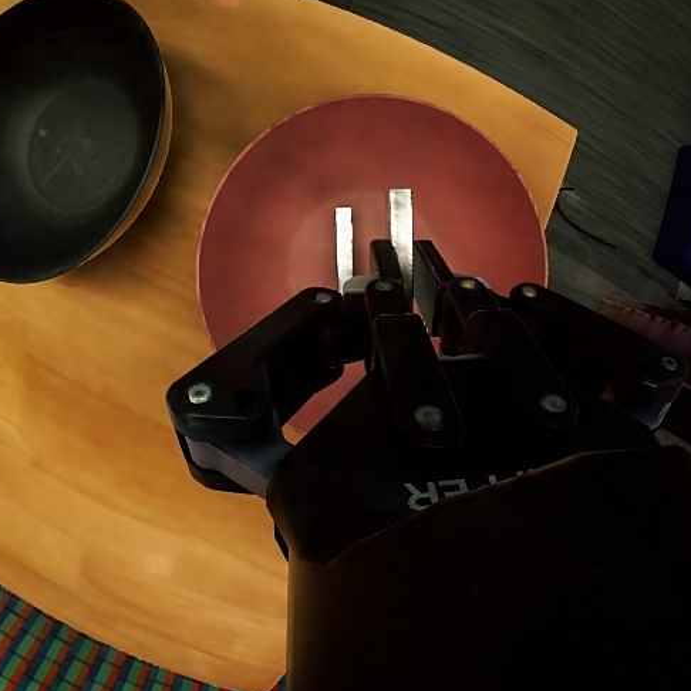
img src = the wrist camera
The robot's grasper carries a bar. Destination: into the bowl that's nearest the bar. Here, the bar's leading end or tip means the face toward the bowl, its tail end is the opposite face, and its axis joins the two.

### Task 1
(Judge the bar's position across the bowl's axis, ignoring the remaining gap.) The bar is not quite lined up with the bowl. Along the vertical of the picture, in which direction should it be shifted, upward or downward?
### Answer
Downward

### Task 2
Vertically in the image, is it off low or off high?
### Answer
High

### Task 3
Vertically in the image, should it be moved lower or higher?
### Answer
Lower

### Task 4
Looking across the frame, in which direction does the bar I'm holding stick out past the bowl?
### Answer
To the right.

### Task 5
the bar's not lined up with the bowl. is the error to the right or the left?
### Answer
to the right

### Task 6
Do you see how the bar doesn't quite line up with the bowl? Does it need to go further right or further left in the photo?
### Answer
It needs to go further left.
